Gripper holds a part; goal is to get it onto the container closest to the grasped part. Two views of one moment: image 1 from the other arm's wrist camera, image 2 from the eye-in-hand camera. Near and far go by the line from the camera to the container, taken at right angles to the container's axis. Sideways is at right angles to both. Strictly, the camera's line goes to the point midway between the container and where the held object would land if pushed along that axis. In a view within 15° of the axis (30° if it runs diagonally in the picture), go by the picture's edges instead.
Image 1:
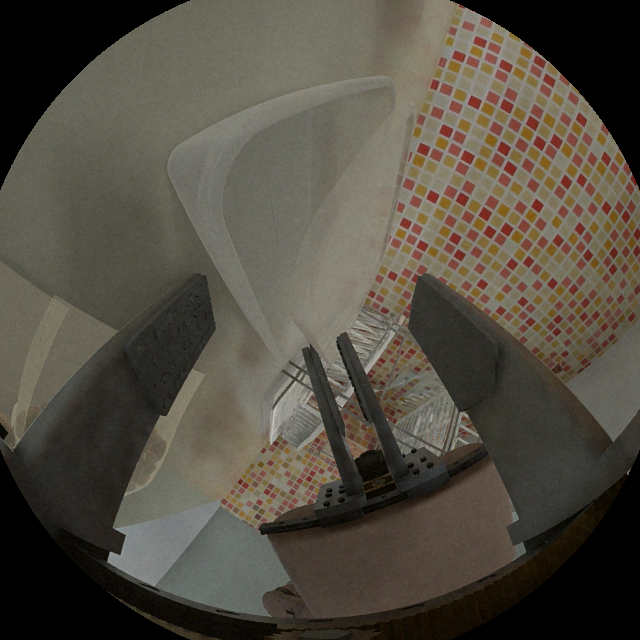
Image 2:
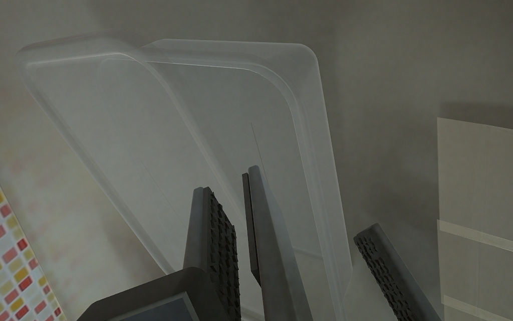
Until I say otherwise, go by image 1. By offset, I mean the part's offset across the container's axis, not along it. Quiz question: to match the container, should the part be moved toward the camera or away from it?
Toward it

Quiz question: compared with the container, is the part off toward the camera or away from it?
Away from it

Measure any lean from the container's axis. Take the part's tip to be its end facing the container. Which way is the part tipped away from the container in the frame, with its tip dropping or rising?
dropping

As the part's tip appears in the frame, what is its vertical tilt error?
Tip tilted down
